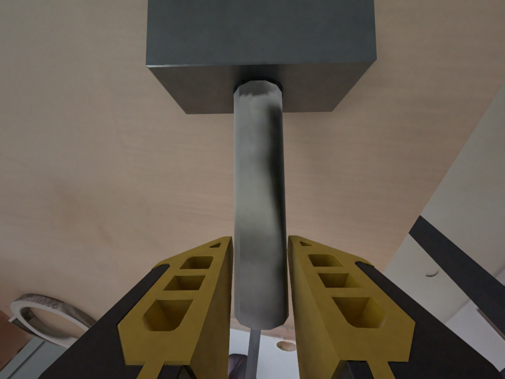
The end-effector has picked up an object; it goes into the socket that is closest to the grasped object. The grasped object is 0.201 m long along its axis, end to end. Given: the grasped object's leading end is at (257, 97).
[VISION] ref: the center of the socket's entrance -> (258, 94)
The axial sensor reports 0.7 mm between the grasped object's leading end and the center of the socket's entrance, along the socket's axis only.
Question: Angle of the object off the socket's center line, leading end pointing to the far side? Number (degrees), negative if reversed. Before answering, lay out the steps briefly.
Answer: If it were straight, the object would be seen about 58° from end-on
It's seen about 56° from end-on
Its rear end leans 58 - 56 = 2° to the near side, so its leading end points to the far side
=> 2

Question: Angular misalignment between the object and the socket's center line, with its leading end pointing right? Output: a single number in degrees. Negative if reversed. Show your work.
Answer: Leading end at (257, 97)
50 mm back along its center line: (257, 184)
If it were straight, that would be at (258, 185)
The difference has a component of 0.6 px left
At about 1.85 px/mm, that's 0.6 / 1.85 = 0.3 mm
Its rear end leans asin(0.3 / 50) = 0° that way
=> 0

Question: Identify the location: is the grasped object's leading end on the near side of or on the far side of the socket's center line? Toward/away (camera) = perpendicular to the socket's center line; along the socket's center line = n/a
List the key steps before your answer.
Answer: Leading end at (257, 97), socket at (258, 94)
Gap along the axis ≈ 0.7 mm
Pushed straight in, it lands at (257, 95)
Its miss has a component of 1.7 px to the far side
Scale that way ≈ 1.08 px/mm
Offset = 1.7 / 1.08 = 1.6 mm
=> Far side

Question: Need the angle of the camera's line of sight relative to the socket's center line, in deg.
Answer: 58

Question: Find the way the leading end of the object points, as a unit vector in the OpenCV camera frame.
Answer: [0.00, -0.99, 0.11]
